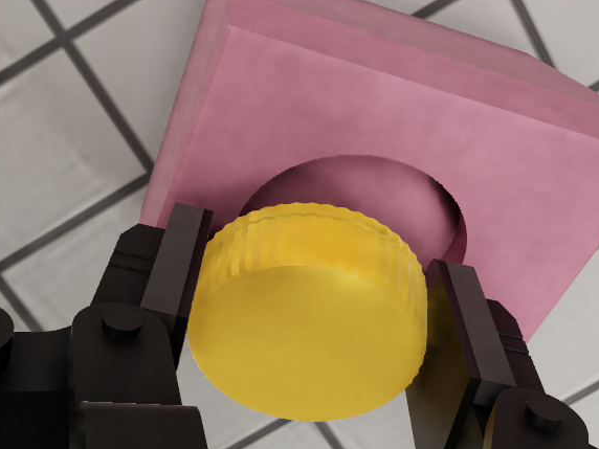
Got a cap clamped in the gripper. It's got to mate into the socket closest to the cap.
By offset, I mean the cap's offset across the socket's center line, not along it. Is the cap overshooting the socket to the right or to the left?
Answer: left

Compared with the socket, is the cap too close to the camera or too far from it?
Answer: Too close

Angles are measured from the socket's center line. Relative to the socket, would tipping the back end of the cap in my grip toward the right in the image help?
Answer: Yes
